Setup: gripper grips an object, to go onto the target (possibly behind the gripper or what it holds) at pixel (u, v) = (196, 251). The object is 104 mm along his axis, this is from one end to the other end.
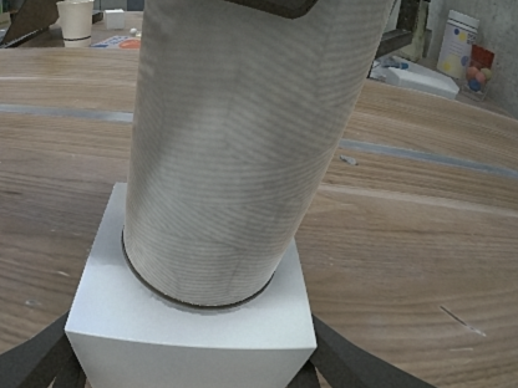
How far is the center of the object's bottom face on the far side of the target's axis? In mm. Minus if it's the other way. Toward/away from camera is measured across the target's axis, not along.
1
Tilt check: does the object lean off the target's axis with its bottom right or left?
Left
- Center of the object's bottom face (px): [201, 242]
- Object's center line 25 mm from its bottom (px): [220, 177]
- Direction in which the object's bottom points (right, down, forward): [-0.15, 0.80, 0.59]
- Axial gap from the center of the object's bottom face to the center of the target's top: 3 mm
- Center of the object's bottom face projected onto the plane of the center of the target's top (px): [200, 250]
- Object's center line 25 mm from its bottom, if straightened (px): [208, 174]
